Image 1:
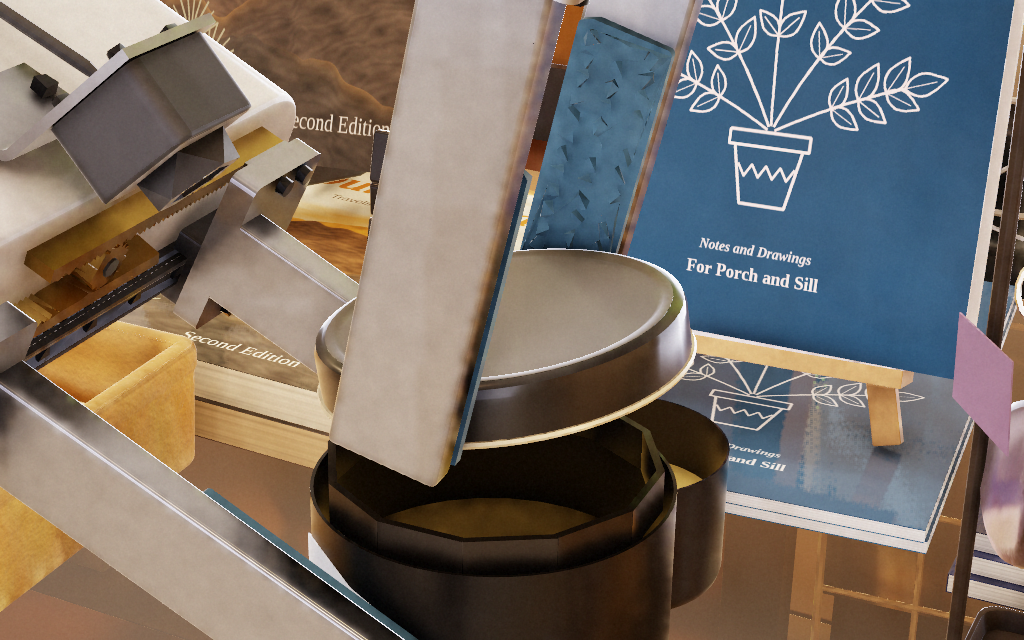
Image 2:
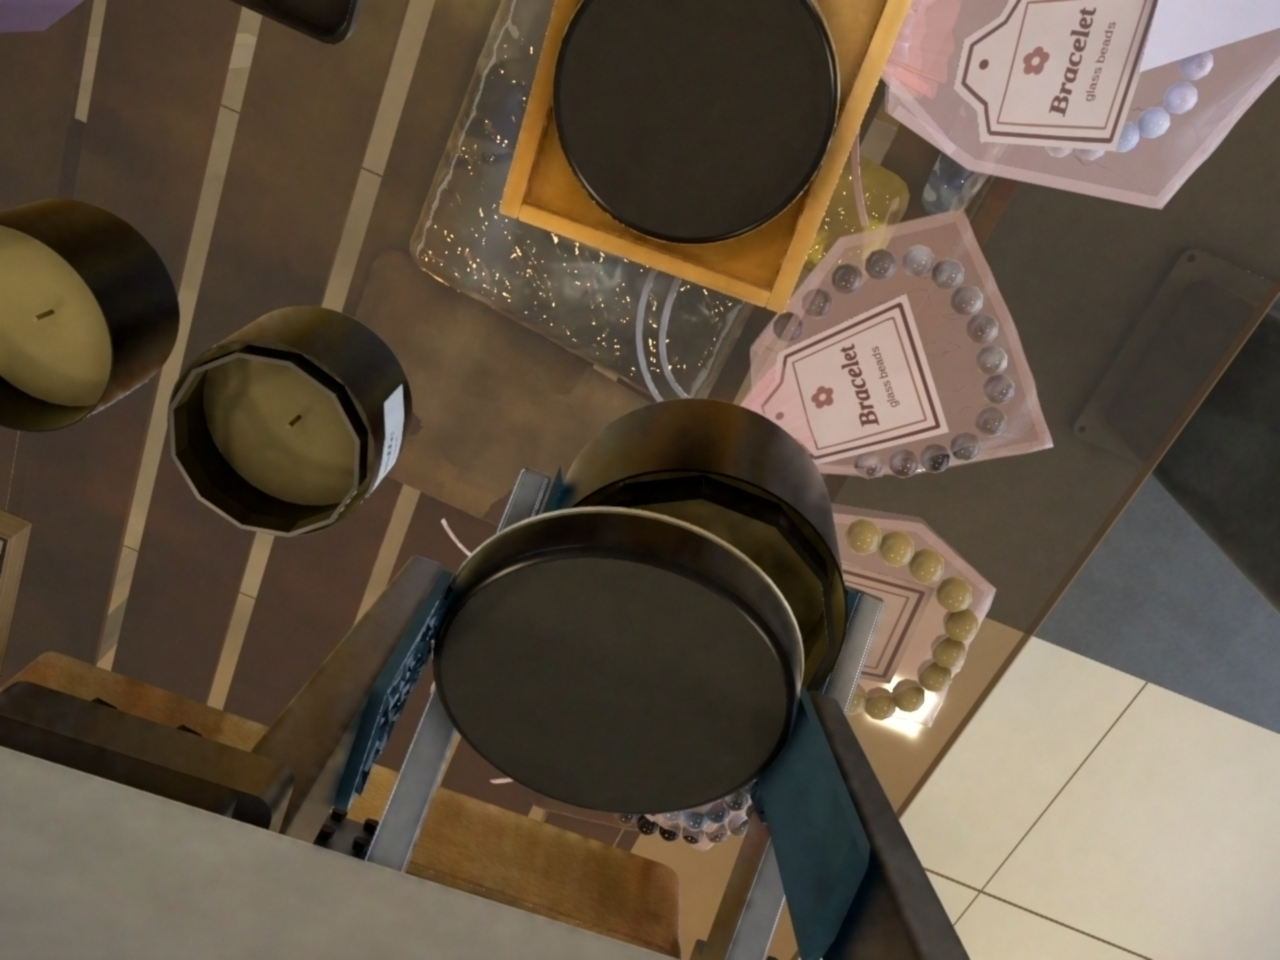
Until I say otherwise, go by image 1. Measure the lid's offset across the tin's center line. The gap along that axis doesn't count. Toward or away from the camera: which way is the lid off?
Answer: Away from the camera
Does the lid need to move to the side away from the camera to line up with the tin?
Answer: No
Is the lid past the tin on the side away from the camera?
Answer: Yes
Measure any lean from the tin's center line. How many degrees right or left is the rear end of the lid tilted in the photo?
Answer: 9° left.
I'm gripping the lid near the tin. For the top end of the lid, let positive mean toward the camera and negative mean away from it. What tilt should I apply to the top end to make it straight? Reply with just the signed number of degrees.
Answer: 3
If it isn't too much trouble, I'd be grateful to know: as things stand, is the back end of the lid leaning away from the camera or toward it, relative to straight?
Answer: Away
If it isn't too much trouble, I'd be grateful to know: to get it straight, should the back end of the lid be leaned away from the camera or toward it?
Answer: Toward
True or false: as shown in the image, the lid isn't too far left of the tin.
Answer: True
